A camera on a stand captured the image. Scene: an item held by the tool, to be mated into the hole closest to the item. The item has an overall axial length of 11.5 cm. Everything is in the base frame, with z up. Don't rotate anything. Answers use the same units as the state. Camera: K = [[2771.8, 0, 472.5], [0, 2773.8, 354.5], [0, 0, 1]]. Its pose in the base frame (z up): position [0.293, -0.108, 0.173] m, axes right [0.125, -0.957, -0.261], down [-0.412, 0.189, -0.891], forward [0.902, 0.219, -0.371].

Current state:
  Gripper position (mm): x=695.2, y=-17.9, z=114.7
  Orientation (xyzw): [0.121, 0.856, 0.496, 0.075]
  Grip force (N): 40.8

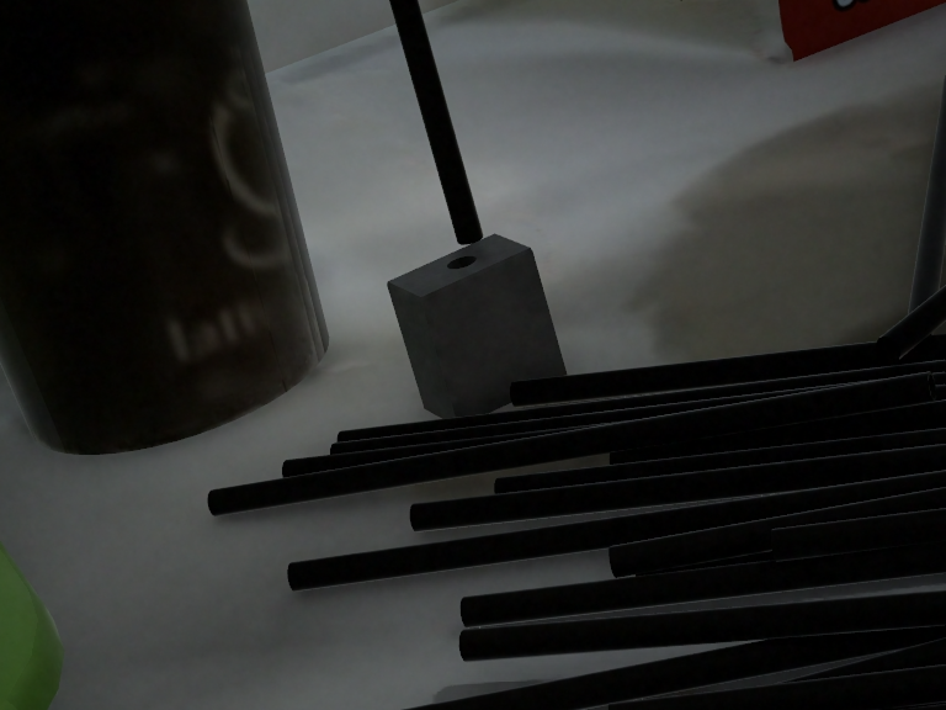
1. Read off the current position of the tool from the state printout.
x=695.2, y=-17.9, z=114.7
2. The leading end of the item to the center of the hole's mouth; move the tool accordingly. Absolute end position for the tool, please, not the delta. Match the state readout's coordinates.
x=695.6, y=-15.3, z=111.0
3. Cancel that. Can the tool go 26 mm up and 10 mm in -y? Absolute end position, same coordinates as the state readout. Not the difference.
x=695.2, y=-27.9, z=140.7
